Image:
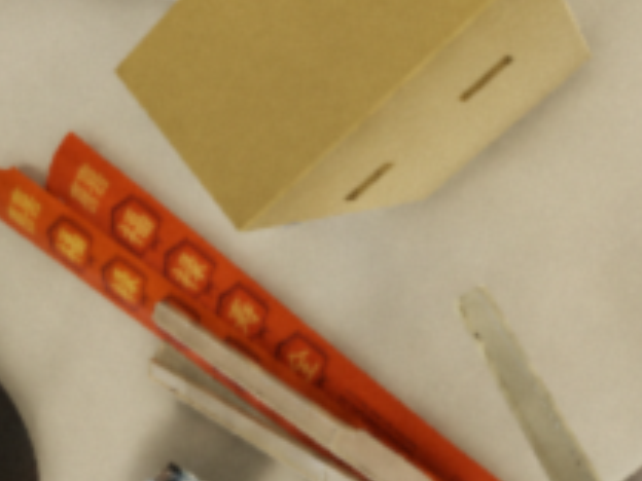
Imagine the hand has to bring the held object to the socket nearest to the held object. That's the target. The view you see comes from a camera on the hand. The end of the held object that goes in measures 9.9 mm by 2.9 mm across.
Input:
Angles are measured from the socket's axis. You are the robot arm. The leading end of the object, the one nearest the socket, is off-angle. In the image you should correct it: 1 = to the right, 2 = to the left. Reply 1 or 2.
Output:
2
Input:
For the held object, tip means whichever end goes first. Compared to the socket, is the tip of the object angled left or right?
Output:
Right.
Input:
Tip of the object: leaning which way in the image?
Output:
Right
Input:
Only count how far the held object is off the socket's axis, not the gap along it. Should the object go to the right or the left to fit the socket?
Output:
It should go to the left.
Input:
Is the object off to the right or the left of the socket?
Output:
It's off to the right.
